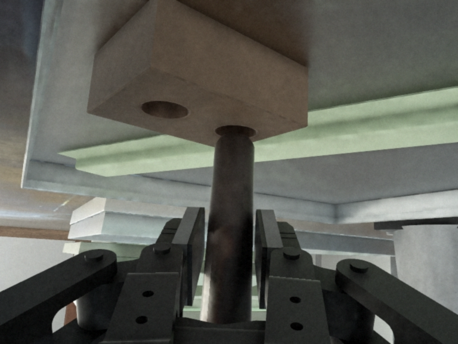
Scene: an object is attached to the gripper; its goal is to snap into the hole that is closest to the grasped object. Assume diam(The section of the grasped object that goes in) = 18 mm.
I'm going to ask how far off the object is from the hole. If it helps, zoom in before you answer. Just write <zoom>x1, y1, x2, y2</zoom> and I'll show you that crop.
<zoom>120, 100, 320, 300</zoom>
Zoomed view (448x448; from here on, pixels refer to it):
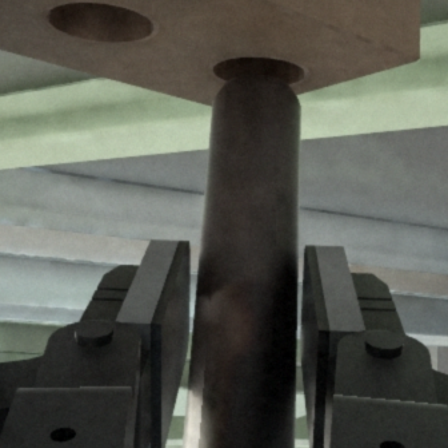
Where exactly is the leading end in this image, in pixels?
(257, 94)
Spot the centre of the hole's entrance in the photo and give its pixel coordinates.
(259, 72)
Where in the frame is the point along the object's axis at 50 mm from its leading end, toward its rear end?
(244, 335)
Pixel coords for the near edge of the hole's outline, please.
(259, 57)
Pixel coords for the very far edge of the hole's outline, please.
(258, 86)
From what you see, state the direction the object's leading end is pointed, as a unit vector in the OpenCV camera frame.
[0.05, -0.89, 0.46]
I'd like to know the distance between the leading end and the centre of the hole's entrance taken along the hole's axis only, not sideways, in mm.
4.6 mm
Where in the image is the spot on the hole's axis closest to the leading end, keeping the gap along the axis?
(257, 94)
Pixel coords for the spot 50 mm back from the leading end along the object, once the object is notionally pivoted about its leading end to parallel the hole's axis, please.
(244, 346)
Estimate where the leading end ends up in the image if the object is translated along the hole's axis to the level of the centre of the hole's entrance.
(258, 72)
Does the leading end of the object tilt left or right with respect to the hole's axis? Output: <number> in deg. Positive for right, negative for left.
0
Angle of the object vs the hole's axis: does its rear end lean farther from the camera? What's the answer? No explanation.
no
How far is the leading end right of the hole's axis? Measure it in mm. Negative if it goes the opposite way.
-0.1
